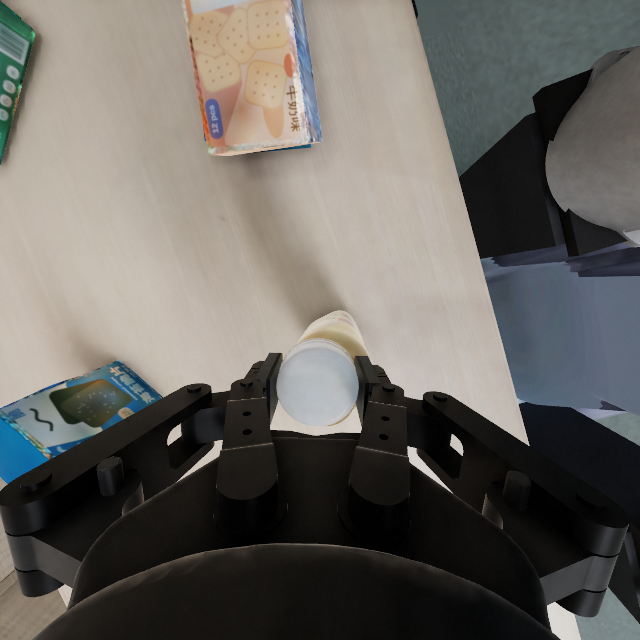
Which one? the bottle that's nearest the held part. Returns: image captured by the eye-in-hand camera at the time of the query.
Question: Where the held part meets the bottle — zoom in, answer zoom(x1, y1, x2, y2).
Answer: zoom(240, 280, 410, 450)
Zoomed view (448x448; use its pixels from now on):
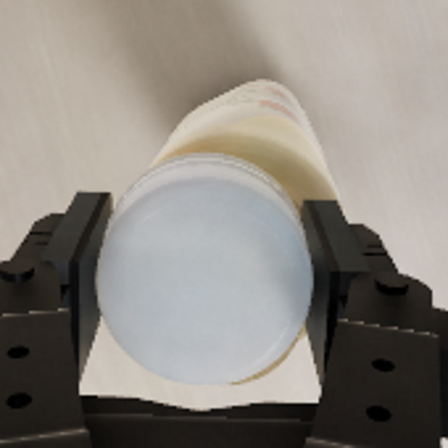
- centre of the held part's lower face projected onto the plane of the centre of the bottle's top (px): [208, 237]
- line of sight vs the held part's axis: 20 deg
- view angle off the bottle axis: 23 deg
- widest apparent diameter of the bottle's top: 161 px
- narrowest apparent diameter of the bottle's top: 151 px
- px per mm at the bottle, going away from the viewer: 4.3
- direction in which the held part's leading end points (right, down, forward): [0.00, -0.15, 0.99]
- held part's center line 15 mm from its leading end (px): [204, 277]
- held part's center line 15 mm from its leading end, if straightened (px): [197, 275]
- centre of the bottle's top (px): [222, 310]
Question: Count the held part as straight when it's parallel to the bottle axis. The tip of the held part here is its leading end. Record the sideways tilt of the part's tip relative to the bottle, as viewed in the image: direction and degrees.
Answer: Left, 5°
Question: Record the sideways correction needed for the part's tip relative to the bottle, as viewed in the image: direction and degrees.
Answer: Right, 5°
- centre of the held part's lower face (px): [205, 249]
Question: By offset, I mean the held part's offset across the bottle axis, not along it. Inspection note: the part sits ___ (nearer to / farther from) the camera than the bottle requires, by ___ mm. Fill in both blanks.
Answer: Nearer to, 15.4 mm
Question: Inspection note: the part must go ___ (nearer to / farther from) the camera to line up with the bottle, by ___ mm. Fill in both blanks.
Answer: Farther from, 15.4 mm
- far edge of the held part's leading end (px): [184, 341]
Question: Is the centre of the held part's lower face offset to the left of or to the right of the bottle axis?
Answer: left
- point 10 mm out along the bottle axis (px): [218, 329]
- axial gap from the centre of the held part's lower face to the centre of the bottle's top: 8.1 mm
